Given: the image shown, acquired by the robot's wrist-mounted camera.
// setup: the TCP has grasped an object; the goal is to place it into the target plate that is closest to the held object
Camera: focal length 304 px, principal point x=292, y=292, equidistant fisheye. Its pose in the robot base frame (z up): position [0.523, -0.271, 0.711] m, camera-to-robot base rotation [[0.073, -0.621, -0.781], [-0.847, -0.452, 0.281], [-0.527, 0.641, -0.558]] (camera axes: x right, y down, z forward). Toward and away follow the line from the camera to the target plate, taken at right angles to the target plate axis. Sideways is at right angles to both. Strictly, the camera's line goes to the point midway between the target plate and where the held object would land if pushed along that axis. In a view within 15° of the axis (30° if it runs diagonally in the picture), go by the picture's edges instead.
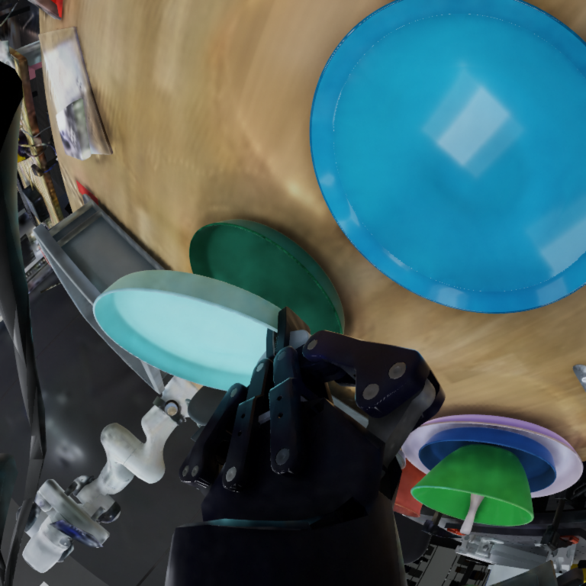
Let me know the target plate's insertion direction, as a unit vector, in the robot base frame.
[0.00, 0.00, -1.00]

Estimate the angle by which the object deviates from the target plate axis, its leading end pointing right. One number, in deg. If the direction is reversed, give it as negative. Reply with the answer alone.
-24

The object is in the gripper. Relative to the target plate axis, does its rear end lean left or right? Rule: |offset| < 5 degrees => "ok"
Right

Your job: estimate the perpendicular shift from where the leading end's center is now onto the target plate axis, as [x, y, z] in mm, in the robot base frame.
[-29.5, -2.2, 0.0]

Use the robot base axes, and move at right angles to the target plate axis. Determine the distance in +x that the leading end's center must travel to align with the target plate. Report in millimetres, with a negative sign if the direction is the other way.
-30

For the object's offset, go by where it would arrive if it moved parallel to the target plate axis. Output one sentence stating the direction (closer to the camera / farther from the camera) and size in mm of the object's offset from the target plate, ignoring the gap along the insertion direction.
The object is 26 mm closer to the camera.

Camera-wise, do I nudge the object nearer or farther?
farther
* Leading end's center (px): x=209, y=333
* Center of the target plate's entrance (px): x=257, y=305
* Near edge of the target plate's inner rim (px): x=298, y=264
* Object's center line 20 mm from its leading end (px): x=202, y=356
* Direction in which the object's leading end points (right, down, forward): [0.15, -0.82, 0.55]
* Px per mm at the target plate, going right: 1.0
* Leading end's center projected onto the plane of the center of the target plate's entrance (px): x=254, y=284
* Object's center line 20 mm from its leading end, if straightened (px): x=193, y=351
